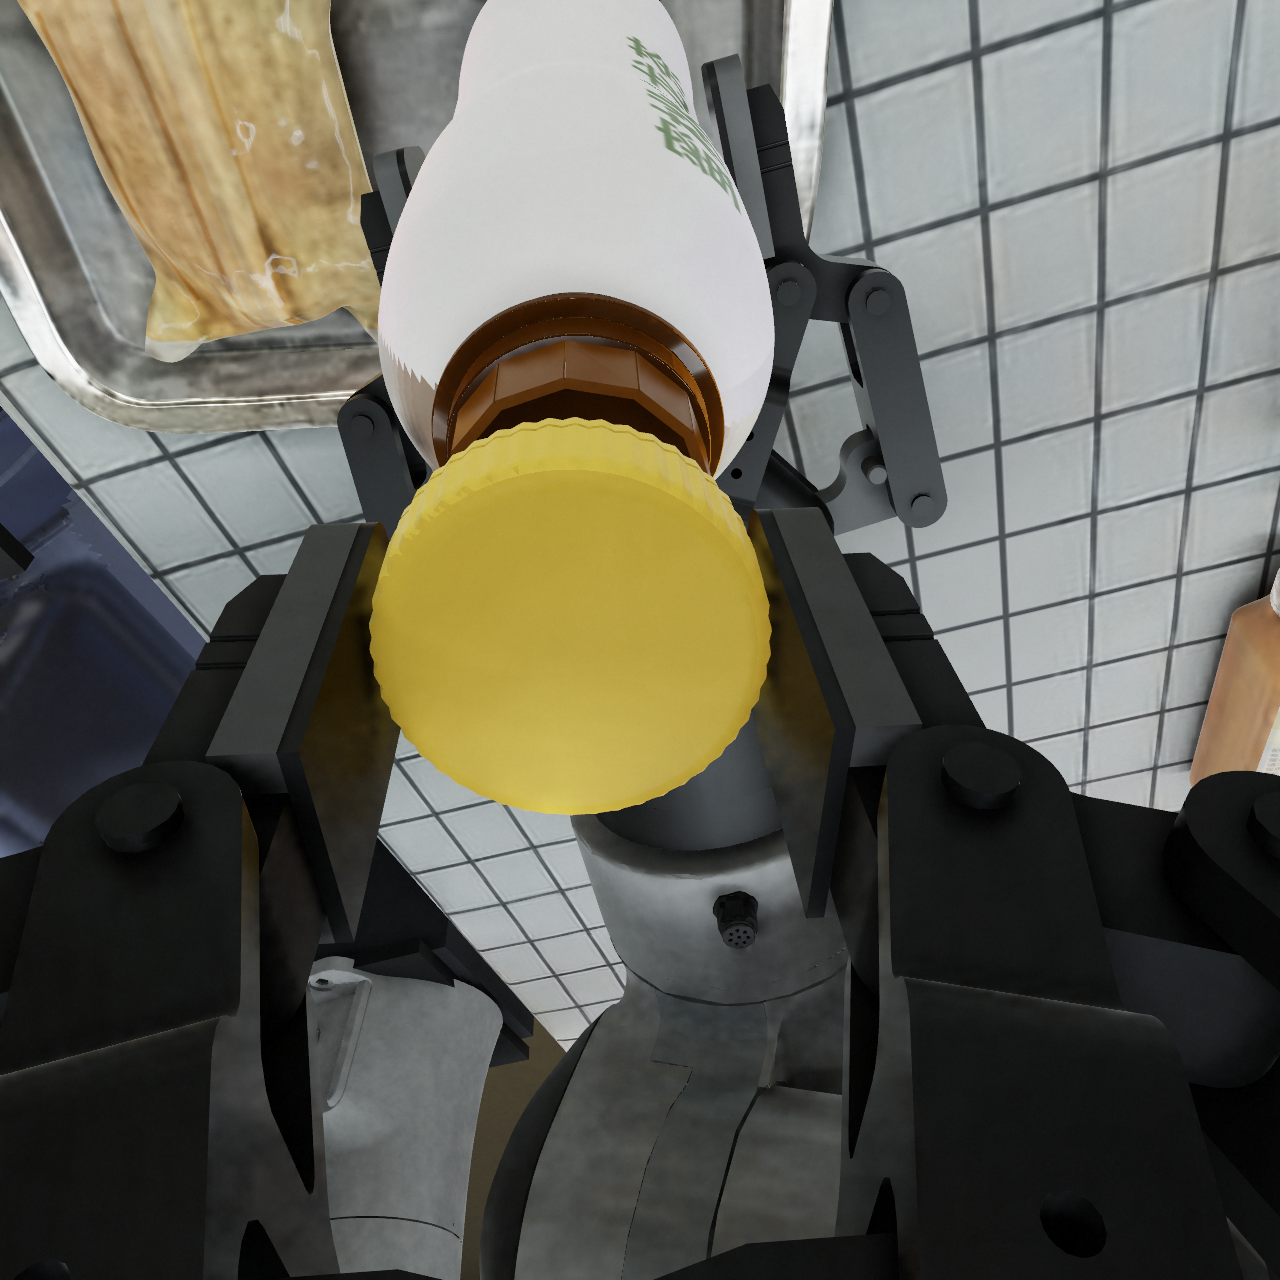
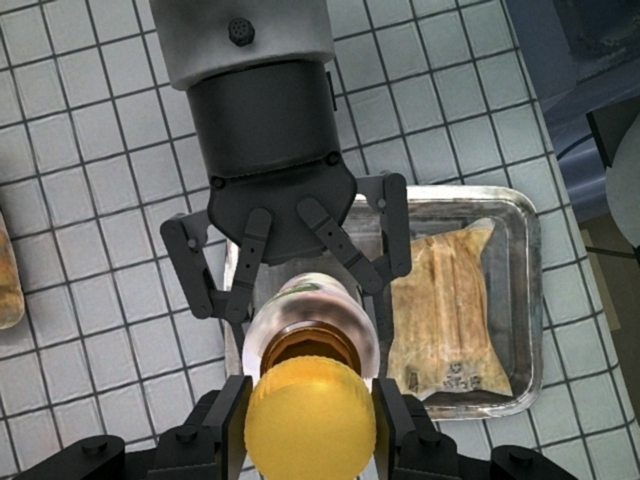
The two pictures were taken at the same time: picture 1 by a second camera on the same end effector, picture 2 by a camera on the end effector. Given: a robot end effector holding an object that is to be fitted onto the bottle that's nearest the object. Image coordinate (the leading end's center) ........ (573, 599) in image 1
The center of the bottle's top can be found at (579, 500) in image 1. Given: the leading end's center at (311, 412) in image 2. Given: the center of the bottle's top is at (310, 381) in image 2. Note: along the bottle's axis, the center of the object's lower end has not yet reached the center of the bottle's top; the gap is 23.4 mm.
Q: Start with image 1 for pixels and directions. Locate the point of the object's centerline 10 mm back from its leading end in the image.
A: (573, 642)
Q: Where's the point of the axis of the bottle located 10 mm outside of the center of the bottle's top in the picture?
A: (579, 548)
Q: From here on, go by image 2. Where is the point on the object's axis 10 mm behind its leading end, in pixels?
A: (310, 432)
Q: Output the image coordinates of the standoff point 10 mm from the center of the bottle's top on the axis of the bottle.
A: (309, 389)
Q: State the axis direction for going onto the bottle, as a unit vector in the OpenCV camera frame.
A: [-0.01, 0.03, 1.00]
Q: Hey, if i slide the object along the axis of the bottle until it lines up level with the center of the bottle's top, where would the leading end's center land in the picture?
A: (311, 390)
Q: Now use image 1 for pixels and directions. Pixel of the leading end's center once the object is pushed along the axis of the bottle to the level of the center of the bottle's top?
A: (574, 479)
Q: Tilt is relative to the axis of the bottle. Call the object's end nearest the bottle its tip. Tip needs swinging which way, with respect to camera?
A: Toward the camera.
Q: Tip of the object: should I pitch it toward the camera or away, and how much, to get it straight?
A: Toward, 16°
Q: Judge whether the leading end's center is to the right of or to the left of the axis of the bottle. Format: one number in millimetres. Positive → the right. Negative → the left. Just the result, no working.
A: -0.7
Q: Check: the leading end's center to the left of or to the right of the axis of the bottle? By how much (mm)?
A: Left, 0.7 mm
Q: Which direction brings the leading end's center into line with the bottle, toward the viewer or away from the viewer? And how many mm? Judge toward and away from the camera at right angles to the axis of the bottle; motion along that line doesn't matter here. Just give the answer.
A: Away, 3.2 mm
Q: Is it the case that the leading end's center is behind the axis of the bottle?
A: No
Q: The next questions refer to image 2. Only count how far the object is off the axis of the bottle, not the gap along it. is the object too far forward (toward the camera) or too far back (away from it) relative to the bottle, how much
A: too far back, 3.2 mm
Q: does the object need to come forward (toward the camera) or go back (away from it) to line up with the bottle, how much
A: forward, 3.2 mm
